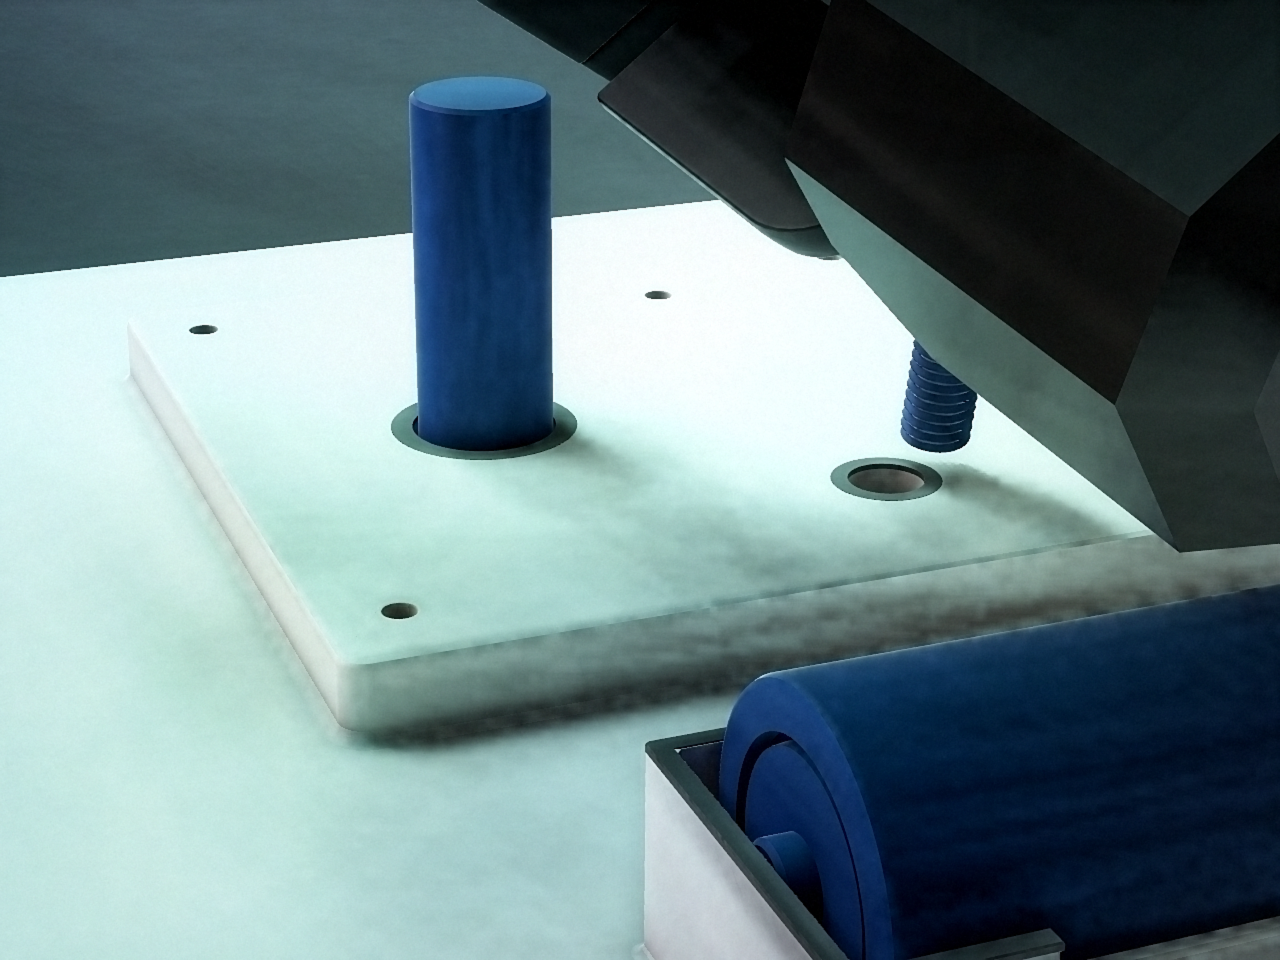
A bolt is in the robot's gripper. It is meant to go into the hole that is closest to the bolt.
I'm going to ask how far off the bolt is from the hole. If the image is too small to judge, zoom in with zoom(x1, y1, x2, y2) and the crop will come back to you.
zoom(840, 300, 1090, 550)
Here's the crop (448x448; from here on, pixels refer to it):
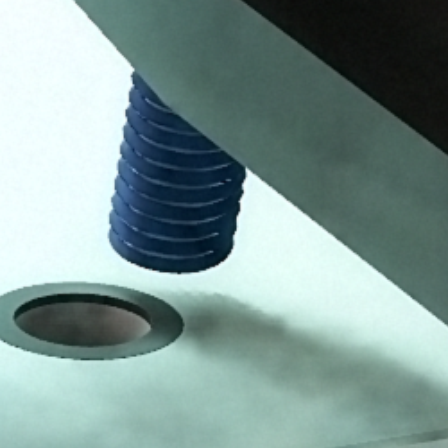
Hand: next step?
Swing the bolt's upper end 6 degrees left and 10 degrees away from the camera, pivoting on its leading end. Move the bolt 5.2 mm left and 3.6 mm toward the camera. Then push it straight in.
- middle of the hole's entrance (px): (83, 319)
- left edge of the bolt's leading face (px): (105, 232)
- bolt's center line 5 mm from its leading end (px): (180, 174)
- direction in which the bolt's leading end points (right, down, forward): [-0.08, 0.83, 0.55]
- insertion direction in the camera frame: [-0.01, 0.92, 0.39]
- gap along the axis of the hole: 4.3 mm
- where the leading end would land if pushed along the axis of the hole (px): (166, 302)
